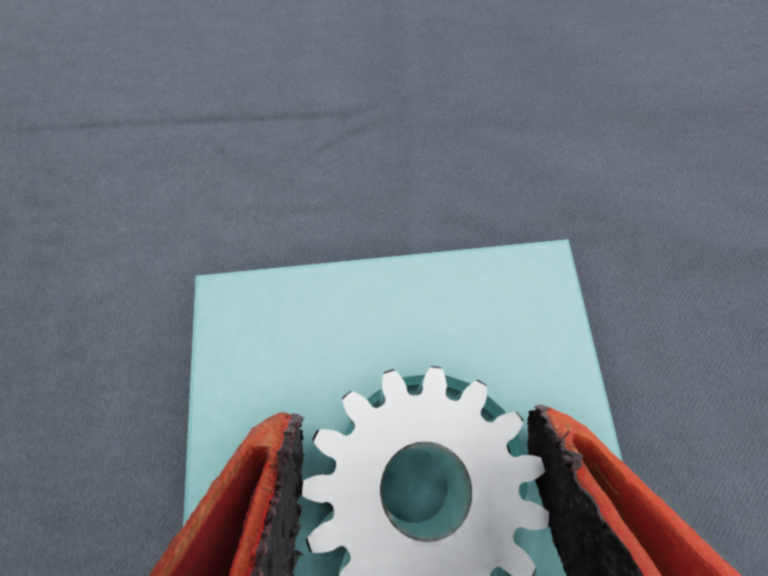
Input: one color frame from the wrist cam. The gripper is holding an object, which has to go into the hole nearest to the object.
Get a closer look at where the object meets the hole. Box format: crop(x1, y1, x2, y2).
crop(210, 206, 580, 576)
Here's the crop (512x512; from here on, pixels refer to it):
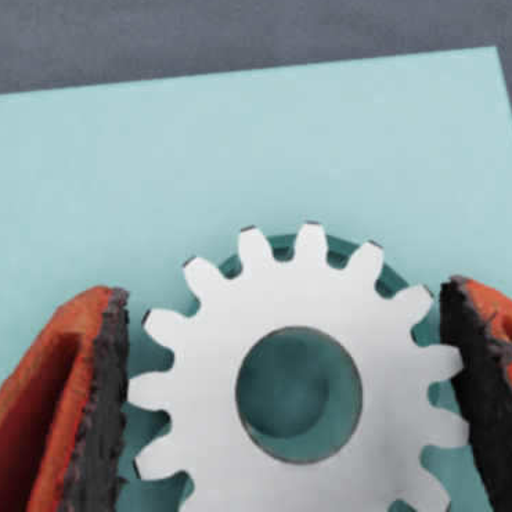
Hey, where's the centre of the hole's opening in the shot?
[307, 362]
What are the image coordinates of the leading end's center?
[281, 385]
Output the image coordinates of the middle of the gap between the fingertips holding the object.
[283, 319]
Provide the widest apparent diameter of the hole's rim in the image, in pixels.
280 px
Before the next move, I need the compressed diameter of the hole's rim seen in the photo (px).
259 px
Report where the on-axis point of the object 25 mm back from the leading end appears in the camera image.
[298, 392]
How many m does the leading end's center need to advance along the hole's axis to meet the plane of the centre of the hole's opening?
Can't tell exactly when looking along the axis: roughly 0.0000 to 0.0090 m. A side view would settle it.
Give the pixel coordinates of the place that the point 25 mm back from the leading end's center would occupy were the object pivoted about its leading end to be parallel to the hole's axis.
[285, 395]
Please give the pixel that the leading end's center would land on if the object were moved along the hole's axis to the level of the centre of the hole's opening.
[281, 384]
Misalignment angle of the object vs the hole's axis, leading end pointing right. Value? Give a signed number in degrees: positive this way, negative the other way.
-4
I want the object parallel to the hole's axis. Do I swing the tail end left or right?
Left
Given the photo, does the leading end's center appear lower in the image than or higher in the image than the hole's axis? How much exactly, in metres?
Lower, 0.0034 m
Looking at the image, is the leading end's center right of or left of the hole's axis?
Left
